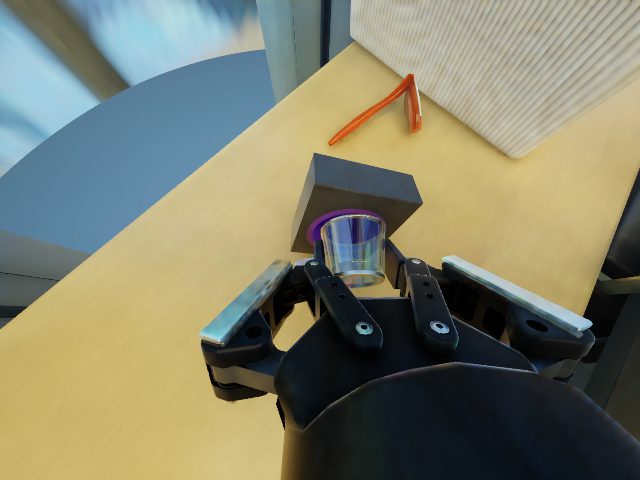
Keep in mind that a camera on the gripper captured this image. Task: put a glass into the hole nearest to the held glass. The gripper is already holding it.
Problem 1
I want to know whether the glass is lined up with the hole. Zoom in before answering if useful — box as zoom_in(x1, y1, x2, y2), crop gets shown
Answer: zoom_in(270, 150, 420, 300)
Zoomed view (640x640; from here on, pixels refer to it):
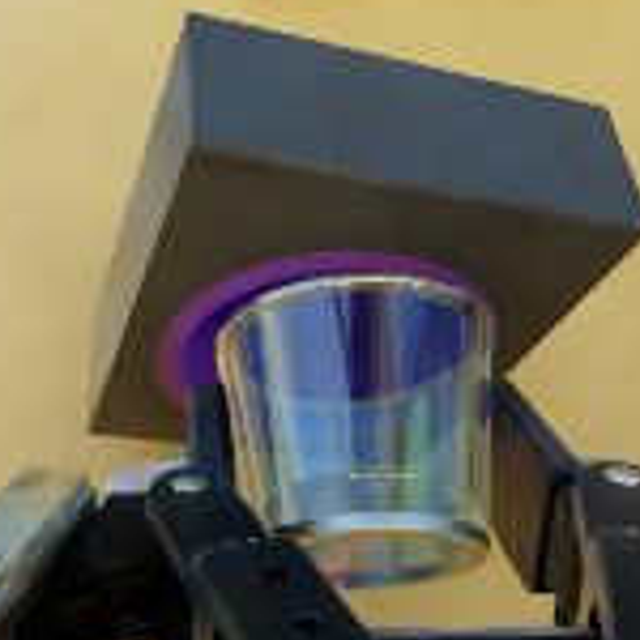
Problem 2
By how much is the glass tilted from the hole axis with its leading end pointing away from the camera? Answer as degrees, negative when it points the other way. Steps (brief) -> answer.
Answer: If it were straight, the glass would be seen about 56° from end-on
It's seen about 62° from end-on
Its rear end leans 62 - 56 = 6° away from the camera, so its leading end points toward the camera
So: -6
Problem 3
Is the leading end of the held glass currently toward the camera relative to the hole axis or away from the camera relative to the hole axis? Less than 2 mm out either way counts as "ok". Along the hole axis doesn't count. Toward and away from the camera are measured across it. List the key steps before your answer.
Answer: Leading end at [351, 345], hole at [324, 361]
Gap along the axis ≈ 3.0 mm
Pushed straight in, it lands at [349, 331]
Its miss has a component of 25.8 px toward the camera
Scale that way ≈ 2.98 px/mm
Offset = 25.8 / 2.98 = 8.7 mm
So: Toward
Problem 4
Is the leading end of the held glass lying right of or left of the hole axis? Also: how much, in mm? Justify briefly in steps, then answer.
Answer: Leading end at [351, 345], hole at [324, 361]
Gap along the axis ≈ 3.0 mm
Pushed straight in, it lands at [349, 331]
Its miss has a component of 29.2 px right
Scale that way ≈ 5.39 px/mm
Offset = 29.2 / 5.39 = 5.4 mm
So: 5.4 mm right
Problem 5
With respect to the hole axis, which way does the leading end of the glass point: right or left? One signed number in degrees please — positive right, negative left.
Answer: 3
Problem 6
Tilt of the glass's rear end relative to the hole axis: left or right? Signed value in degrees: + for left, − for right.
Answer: 3
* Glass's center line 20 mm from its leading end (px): [359, 448]
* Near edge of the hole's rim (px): [309, 272]
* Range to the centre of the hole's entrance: 17.9 cm
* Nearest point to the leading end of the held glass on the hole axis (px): [325, 374]
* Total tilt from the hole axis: 7 degrees
